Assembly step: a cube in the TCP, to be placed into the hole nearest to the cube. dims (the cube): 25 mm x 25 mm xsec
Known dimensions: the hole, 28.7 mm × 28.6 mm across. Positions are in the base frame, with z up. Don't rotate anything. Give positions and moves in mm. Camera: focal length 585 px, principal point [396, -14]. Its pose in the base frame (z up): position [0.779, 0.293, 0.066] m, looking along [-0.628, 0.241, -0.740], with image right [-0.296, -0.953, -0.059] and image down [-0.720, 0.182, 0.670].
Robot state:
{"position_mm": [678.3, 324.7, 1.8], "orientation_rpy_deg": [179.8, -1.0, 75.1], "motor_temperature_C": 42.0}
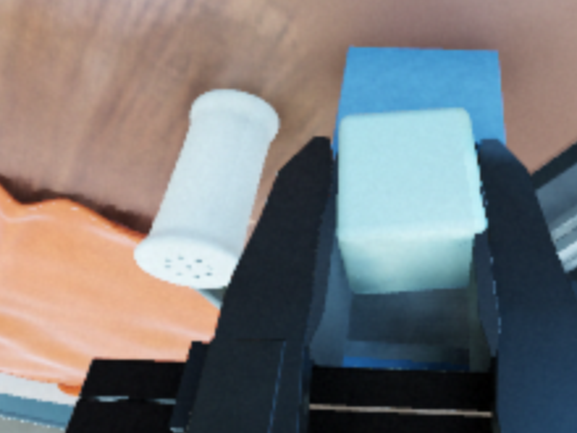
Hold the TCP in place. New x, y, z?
[678.3, 324.7, 1.8]
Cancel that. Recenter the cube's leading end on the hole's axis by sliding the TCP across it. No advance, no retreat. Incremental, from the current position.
[-0.2, -0.8, 4.5]
